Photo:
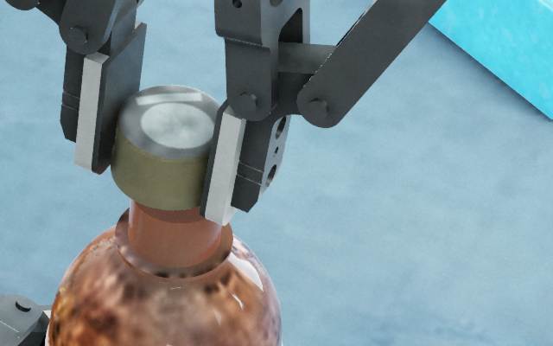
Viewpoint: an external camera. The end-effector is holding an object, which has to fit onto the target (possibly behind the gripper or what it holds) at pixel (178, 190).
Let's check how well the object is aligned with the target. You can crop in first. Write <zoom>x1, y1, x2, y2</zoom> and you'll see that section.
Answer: <zoom>50, 90, 240, 280</zoom>
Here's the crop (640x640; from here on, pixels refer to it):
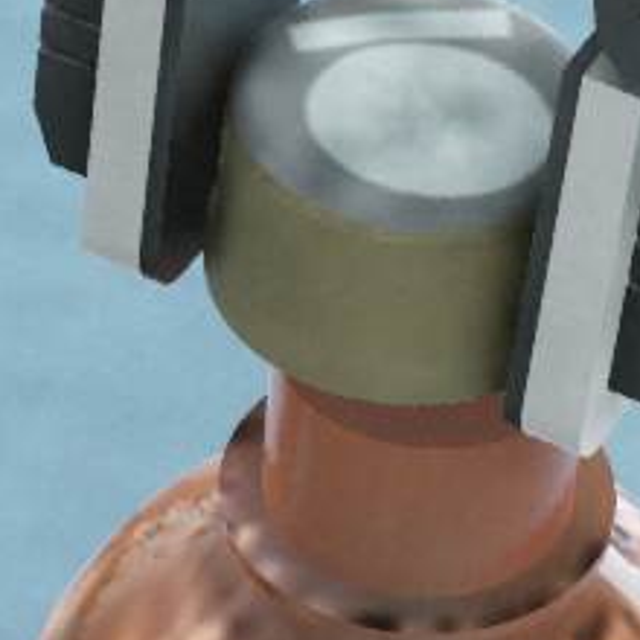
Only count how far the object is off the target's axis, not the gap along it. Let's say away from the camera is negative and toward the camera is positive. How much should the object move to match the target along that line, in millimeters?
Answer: +1.1 mm
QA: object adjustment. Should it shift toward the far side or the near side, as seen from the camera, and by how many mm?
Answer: Near side, 1.1 mm
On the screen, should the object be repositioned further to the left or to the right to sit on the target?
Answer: It should be repositioned further to the right.
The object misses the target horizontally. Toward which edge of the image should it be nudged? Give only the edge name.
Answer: right
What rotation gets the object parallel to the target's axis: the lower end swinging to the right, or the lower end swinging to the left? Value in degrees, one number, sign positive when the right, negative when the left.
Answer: +1
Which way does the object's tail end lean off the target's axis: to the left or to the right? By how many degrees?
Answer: 1° right
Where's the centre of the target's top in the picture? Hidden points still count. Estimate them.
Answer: (430, 337)
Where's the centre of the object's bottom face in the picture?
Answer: (399, 269)
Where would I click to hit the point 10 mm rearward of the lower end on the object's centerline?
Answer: (409, 175)
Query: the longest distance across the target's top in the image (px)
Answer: 318
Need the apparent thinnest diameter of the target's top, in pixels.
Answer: 219
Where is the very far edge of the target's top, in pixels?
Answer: (438, 227)
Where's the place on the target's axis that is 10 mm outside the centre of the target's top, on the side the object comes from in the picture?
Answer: (438, 244)
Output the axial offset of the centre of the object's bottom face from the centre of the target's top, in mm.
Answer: 5.9
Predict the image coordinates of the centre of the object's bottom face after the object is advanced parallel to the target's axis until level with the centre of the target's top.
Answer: (395, 324)
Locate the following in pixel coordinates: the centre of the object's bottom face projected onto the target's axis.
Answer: (435, 282)
